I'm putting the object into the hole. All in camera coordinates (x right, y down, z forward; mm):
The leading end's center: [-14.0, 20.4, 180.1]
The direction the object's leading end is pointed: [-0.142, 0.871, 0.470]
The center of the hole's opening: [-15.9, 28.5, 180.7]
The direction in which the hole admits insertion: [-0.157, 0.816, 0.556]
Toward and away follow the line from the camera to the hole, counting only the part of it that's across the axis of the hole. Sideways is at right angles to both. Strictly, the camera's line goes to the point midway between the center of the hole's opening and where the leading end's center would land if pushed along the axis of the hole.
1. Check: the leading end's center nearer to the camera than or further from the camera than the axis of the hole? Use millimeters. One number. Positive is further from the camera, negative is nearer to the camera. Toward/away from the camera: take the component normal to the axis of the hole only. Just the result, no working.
+4.1
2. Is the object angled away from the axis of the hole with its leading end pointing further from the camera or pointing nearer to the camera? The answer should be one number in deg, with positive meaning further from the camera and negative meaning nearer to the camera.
-6
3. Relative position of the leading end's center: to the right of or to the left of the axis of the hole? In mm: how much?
0.6 mm right
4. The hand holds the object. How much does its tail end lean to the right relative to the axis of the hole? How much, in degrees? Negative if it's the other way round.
-1
